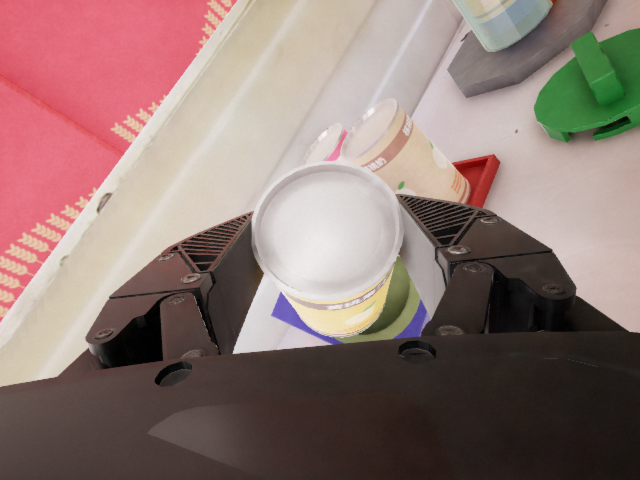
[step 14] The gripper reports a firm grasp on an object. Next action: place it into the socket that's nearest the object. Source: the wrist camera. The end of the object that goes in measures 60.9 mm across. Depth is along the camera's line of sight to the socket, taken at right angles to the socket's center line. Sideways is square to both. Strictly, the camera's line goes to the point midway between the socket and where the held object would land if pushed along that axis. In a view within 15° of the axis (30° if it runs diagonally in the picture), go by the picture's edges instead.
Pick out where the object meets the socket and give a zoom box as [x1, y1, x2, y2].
[160, 100, 490, 430]
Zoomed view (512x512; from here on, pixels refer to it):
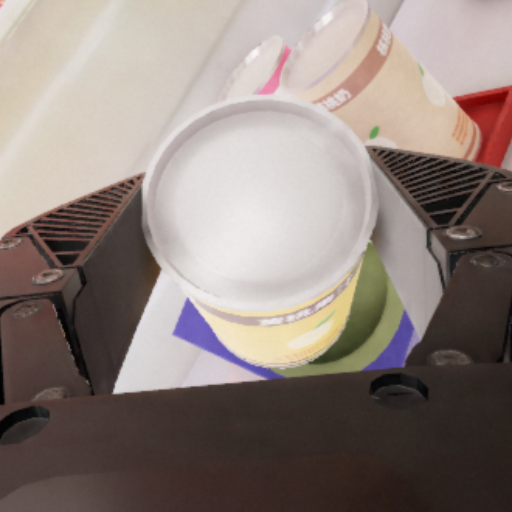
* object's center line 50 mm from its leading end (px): (268, 250)
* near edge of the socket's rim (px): (380, 321)
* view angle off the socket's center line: 23°
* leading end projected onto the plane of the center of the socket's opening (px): (295, 301)
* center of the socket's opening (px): (313, 288)
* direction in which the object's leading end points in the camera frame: [0.11, 0.41, 0.91]

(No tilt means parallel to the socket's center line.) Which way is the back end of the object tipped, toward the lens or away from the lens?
Toward the lens

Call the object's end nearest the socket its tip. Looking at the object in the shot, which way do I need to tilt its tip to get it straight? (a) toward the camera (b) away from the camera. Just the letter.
a

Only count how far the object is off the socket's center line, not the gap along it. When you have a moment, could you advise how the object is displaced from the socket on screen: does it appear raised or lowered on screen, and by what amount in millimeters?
Lowered, 8.7 mm

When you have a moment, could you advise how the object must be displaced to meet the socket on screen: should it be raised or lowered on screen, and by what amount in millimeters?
Raised, 8.7 mm

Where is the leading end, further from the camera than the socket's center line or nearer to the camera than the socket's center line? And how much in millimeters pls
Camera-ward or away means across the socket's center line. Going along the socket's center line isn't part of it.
further, 5.2 mm
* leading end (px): (277, 292)
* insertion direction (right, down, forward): [0.45, 0.31, 0.84]
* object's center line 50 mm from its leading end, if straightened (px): (217, 264)

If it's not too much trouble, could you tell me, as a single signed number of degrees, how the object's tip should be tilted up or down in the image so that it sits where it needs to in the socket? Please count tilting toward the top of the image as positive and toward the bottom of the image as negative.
+14°

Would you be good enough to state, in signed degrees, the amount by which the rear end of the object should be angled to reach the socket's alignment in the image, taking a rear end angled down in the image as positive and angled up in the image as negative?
+14°
